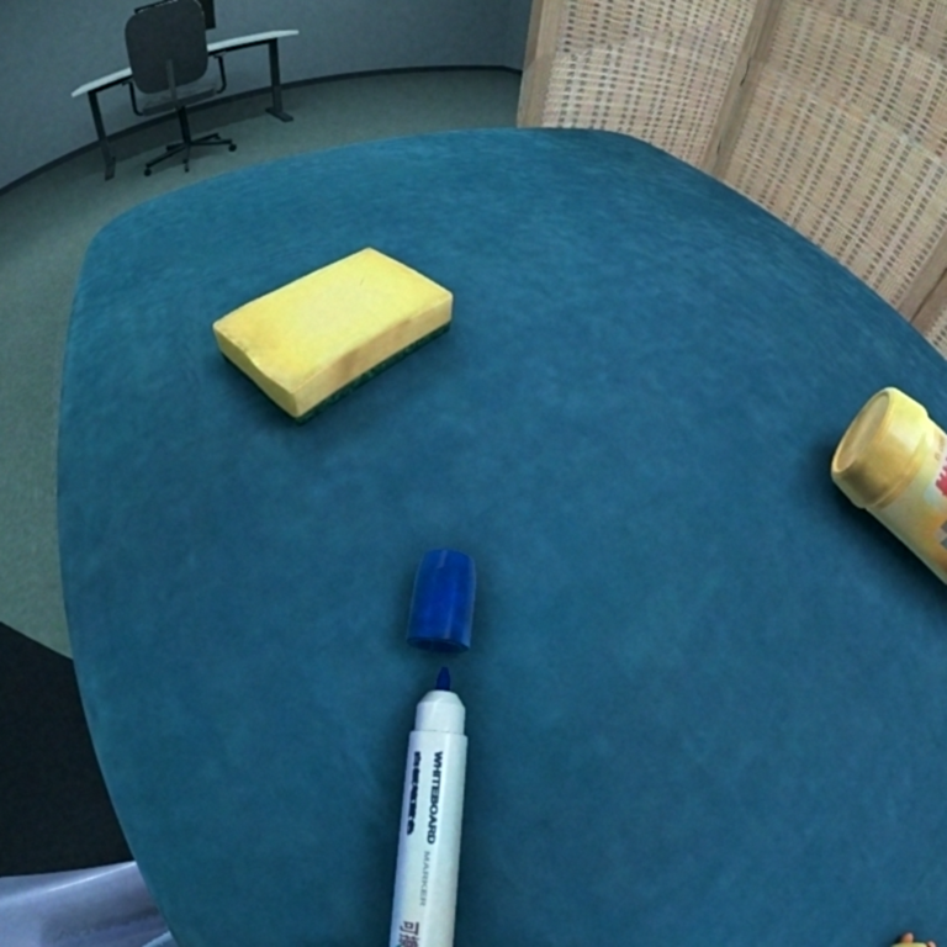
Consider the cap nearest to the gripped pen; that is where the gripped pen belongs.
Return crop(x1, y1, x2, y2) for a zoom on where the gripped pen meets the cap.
crop(360, 590, 530, 760)
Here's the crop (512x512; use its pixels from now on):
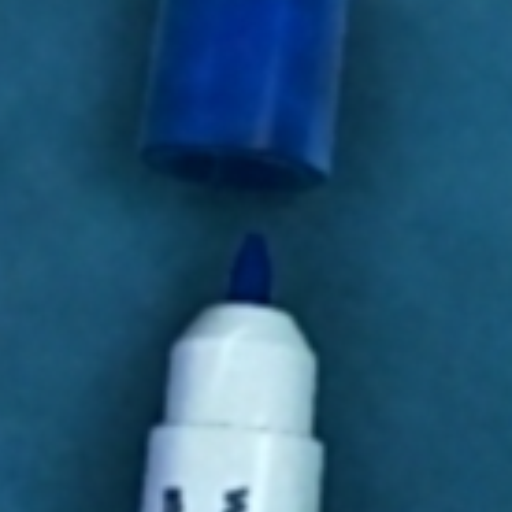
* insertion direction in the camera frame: [0.10, -0.82, 0.56]
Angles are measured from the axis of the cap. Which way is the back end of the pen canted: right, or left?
It's canted right.
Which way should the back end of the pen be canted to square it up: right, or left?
It should be canted left.
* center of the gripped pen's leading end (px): (254, 236)
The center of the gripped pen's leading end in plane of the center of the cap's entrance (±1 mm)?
no
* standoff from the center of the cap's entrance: 7 mm
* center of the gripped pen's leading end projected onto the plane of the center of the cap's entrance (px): (263, 165)
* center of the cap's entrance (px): (231, 172)
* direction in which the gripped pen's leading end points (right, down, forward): [0.06, -0.76, 0.65]
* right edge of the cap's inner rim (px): (300, 180)
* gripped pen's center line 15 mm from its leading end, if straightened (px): (236, 388)
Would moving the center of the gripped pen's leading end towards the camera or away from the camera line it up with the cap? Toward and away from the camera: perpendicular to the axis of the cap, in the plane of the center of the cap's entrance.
away
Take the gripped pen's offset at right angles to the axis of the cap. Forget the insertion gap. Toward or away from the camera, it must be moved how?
Away from the camera
